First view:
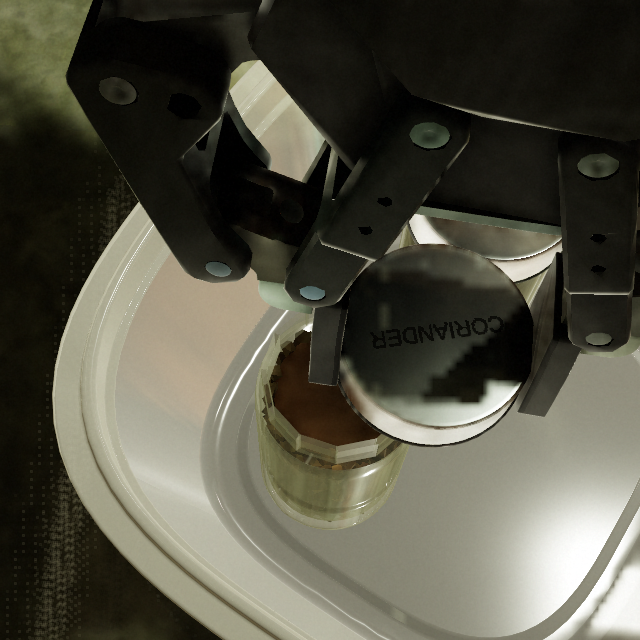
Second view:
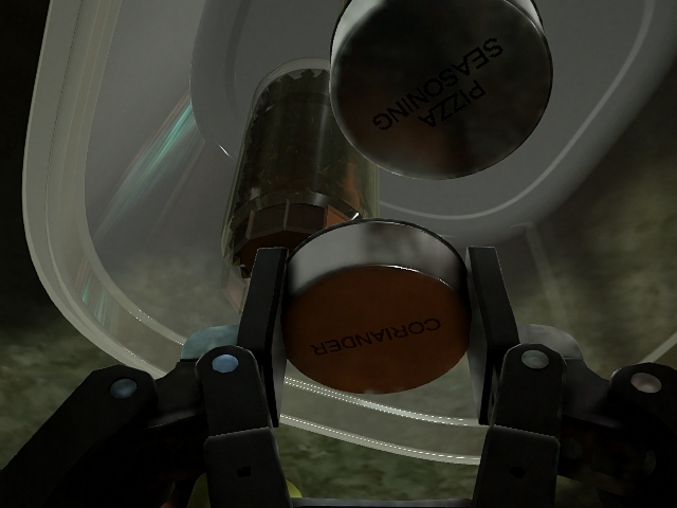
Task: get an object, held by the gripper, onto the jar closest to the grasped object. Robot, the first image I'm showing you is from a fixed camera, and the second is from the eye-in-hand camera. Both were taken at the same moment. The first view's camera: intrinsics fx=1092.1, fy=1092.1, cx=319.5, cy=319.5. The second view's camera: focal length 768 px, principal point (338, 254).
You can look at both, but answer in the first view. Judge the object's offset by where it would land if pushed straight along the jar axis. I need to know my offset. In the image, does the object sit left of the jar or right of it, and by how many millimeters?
Right of it, 18.6 mm
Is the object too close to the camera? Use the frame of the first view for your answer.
No.
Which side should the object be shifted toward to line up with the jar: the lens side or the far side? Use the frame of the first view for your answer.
the lens side
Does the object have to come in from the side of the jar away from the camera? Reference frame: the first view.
Yes
